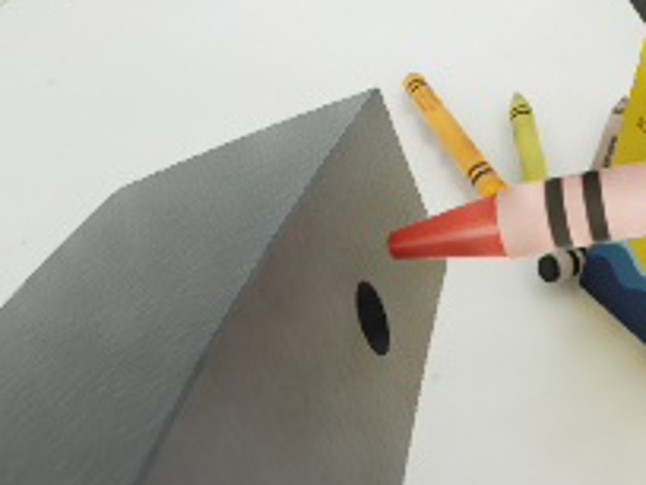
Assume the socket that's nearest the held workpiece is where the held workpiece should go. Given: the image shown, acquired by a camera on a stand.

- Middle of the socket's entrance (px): x=373, y=318
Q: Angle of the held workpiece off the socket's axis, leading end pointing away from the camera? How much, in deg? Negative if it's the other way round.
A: -1
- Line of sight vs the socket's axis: 69°
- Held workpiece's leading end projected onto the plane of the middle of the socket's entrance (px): x=342, y=261
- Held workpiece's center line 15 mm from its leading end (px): x=520, y=220
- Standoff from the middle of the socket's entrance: 6.2 mm
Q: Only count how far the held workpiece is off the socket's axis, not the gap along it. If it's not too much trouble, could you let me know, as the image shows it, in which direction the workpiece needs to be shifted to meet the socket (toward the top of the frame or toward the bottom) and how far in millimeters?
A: Toward the bottom of the frame, 7.3 mm
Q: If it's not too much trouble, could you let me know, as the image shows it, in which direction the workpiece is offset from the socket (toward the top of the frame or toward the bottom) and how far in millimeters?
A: Toward the top of the frame, 7.3 mm
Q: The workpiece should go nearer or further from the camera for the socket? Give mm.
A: Further, 4.4 mm.
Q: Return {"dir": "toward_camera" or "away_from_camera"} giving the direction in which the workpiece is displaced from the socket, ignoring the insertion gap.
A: {"dir": "toward_camera"}
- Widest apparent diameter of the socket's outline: 78 px
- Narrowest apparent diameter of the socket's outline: 28 px
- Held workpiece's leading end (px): x=390, y=246
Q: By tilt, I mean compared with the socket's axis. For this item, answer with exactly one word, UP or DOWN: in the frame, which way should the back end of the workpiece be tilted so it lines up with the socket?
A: UP
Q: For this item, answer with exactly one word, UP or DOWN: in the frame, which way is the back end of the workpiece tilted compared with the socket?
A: DOWN
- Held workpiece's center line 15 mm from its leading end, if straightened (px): x=517, y=208
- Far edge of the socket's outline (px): x=385, y=312
